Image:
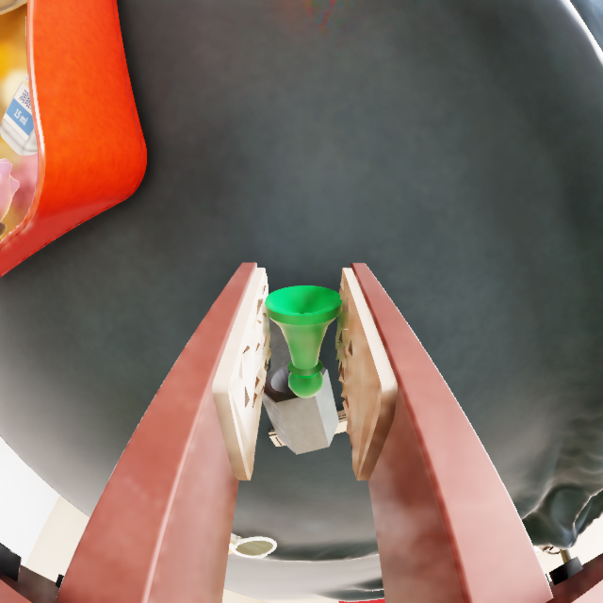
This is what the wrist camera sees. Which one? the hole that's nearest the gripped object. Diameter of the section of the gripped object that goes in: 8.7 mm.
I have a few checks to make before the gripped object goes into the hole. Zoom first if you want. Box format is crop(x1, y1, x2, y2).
crop(220, 240, 410, 430)
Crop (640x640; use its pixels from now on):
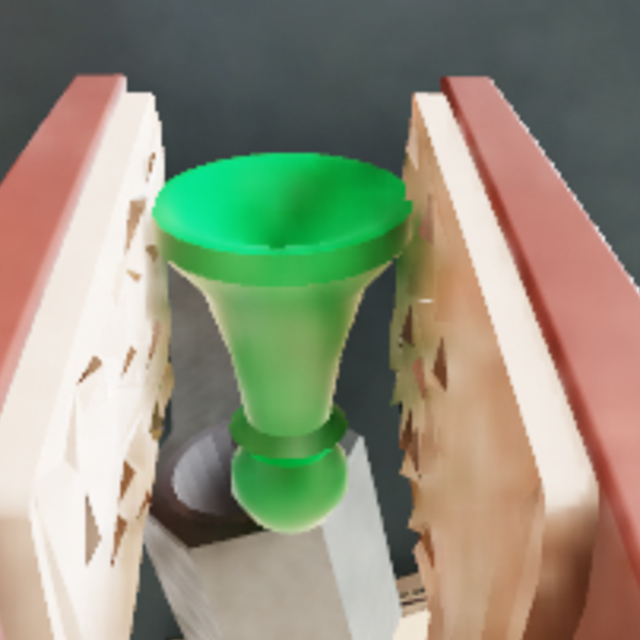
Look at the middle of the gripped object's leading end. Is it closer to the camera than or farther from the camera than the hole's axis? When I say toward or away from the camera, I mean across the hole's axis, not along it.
Closer
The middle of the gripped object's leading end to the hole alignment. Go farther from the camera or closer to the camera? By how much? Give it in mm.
Farther, 8 mm
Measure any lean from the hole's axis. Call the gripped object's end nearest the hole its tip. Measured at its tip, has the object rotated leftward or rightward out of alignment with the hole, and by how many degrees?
Leftward, 11°
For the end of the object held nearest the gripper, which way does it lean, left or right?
right
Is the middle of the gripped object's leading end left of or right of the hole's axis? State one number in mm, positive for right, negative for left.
3
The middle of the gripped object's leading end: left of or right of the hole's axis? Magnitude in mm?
Right, 3 mm
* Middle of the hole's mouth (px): [242, 465]
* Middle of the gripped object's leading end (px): [290, 516]
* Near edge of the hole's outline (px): [255, 510]
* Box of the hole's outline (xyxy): [172, 421, 313, 514]
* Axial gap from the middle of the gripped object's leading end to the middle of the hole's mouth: 0 mm
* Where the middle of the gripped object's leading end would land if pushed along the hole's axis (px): [291, 517]
